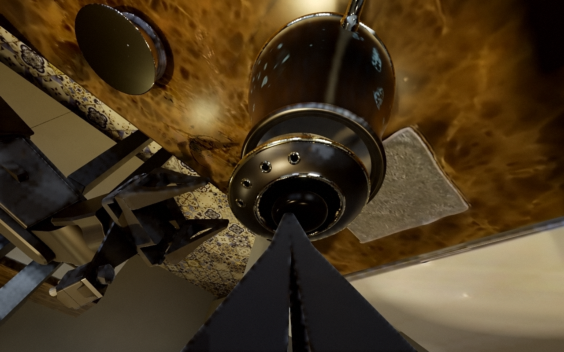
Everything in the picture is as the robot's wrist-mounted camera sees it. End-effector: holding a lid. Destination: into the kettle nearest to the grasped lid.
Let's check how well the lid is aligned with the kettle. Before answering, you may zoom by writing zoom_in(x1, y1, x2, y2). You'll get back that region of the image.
zoom_in(220, 20, 490, 290)
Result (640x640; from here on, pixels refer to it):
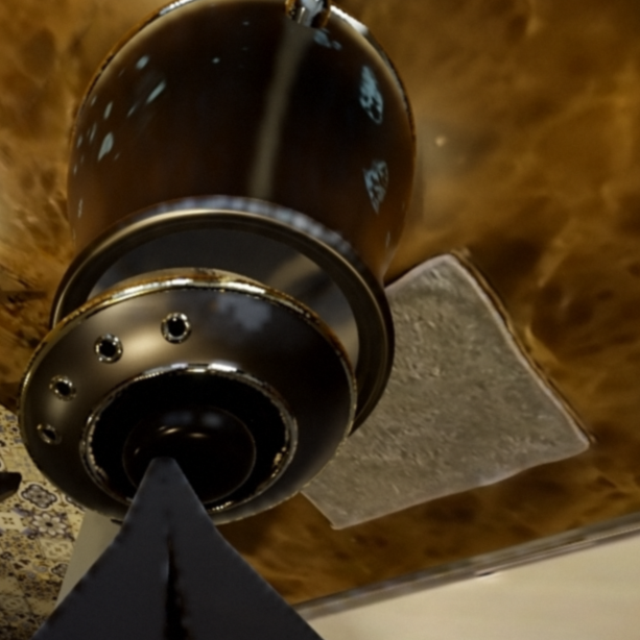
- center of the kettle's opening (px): (210, 370)
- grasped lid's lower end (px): (181, 388)
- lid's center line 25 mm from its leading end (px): (189, 460)
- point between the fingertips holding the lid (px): (162, 479)
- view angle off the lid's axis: 40°
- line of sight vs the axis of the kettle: 38°
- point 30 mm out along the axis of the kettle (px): (201, 452)
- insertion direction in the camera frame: [0.17, -0.62, 0.77]
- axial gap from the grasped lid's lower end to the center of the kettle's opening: 0.77 cm
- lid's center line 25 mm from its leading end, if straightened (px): (168, 460)
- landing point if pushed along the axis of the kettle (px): (184, 369)

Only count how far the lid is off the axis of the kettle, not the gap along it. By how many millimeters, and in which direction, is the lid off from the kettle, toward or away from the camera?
1.2 mm away from the camera

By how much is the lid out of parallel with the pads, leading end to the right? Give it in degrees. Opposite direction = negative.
-1

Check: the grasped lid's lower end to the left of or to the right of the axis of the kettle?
left

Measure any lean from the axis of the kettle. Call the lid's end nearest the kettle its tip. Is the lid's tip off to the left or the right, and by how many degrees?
The left, 10°

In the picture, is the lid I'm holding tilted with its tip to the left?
Yes

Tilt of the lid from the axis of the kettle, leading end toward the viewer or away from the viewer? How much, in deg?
away, 1°

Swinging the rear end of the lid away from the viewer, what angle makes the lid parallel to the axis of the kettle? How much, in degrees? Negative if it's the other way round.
1
